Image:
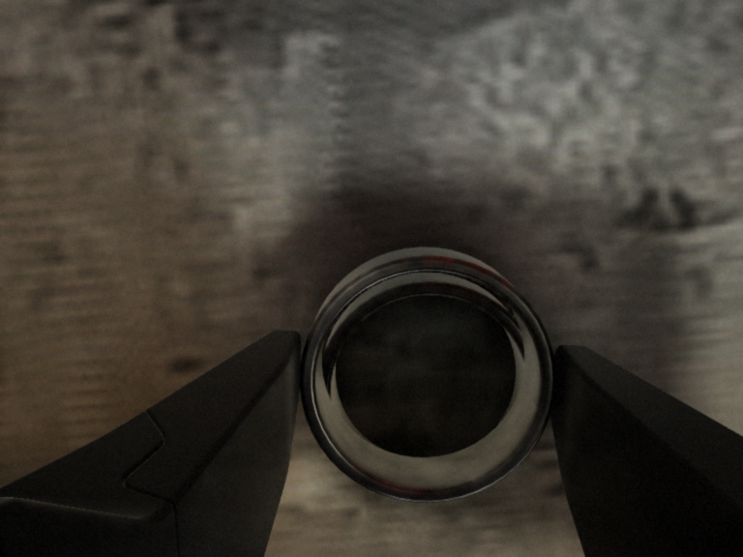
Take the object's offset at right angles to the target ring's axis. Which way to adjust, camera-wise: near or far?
Far.
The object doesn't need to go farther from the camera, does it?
Yes, it does.
